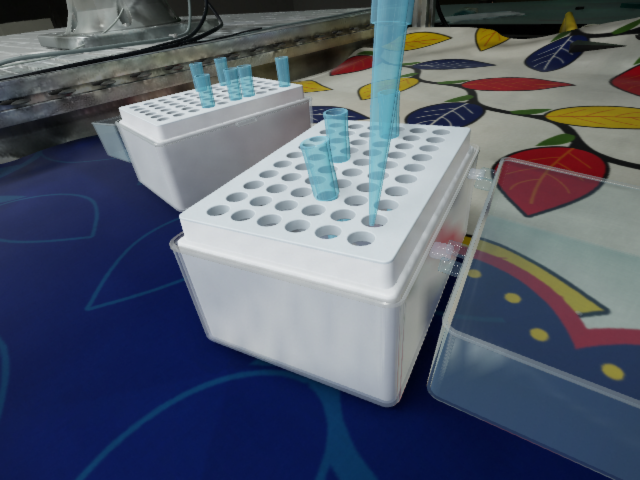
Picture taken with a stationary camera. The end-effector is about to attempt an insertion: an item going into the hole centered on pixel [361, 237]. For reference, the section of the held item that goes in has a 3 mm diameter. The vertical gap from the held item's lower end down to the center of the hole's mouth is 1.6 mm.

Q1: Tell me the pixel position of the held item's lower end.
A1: (371, 224)
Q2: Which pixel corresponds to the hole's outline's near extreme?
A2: (361, 245)
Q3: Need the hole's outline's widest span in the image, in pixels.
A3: 27 px
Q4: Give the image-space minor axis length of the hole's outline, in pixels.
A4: 15 px
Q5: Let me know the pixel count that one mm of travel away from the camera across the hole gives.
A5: 1.9
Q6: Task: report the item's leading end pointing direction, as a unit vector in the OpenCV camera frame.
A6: [-0.01, 0.83, 0.56]
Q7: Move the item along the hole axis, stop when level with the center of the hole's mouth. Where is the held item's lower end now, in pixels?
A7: (372, 229)
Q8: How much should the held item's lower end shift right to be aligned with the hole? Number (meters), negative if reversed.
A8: -0.0032
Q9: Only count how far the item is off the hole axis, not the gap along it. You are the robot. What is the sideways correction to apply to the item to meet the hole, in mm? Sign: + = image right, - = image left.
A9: -3.2 mm
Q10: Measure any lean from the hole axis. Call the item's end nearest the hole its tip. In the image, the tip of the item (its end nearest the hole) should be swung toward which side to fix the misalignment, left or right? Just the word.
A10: right
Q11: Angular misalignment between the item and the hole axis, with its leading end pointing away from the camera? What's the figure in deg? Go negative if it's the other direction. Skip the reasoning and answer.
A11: 1
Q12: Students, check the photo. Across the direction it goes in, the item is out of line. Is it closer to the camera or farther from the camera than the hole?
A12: Farther
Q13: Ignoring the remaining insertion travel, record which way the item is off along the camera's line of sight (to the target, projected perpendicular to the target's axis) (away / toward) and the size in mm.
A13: Away, 4.4 mm
